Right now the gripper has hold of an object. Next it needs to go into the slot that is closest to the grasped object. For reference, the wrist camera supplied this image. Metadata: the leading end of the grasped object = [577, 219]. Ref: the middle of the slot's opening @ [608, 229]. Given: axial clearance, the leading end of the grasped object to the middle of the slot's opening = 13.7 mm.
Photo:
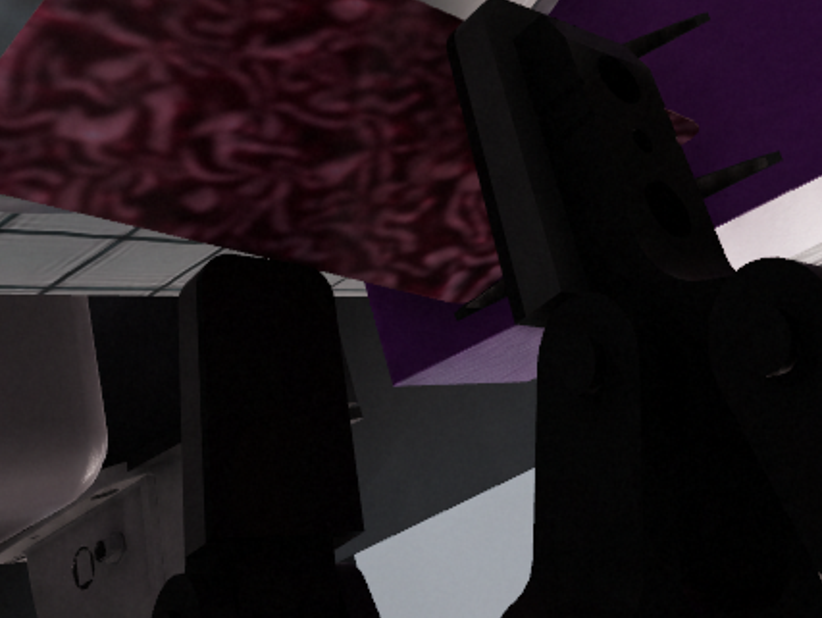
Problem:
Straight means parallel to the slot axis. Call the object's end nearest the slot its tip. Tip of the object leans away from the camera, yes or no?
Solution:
No
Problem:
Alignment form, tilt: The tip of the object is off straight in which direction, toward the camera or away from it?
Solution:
The tip is off straight by 26° toward the camera.
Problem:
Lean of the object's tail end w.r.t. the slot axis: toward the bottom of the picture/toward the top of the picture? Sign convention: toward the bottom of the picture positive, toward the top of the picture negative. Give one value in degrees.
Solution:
0
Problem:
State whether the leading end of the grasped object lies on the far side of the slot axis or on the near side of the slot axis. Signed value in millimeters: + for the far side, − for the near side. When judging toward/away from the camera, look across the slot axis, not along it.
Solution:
0
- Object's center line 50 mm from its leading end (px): [306, 127]
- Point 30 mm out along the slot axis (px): [539, 206]
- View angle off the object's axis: 48°
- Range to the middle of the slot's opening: 18.1 cm
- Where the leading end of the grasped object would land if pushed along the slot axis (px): [606, 229]
